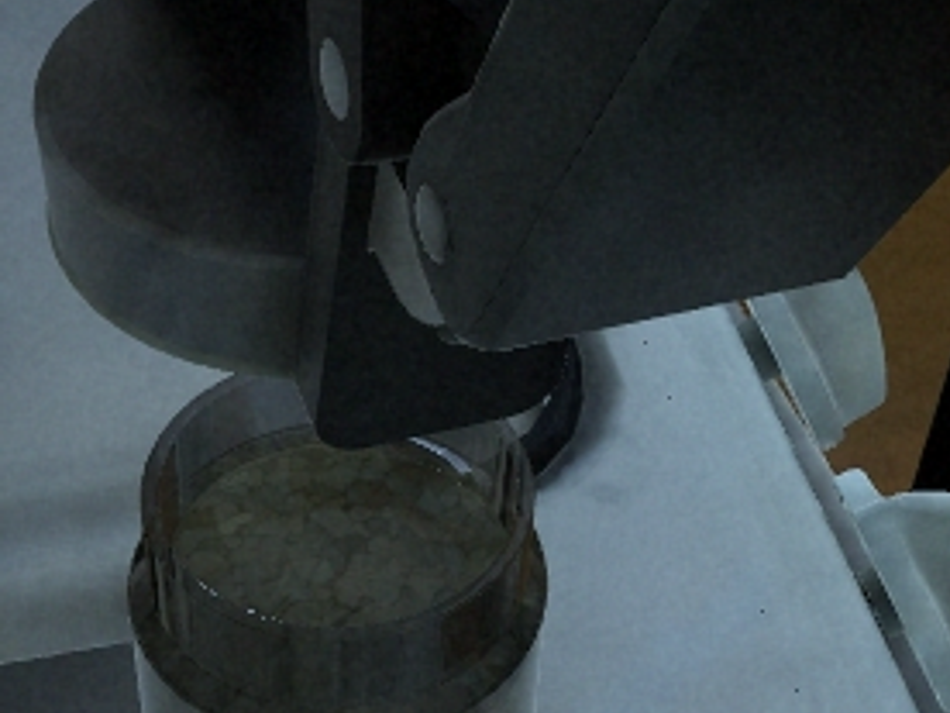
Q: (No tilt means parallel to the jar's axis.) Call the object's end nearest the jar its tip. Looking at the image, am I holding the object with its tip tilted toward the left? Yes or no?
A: No

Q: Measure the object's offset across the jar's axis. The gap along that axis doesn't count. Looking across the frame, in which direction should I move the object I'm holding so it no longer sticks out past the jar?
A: To the right.

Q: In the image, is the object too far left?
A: Yes

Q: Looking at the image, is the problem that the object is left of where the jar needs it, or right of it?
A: It's left of it.

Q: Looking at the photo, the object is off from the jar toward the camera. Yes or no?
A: No

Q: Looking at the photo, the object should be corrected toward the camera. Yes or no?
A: Yes
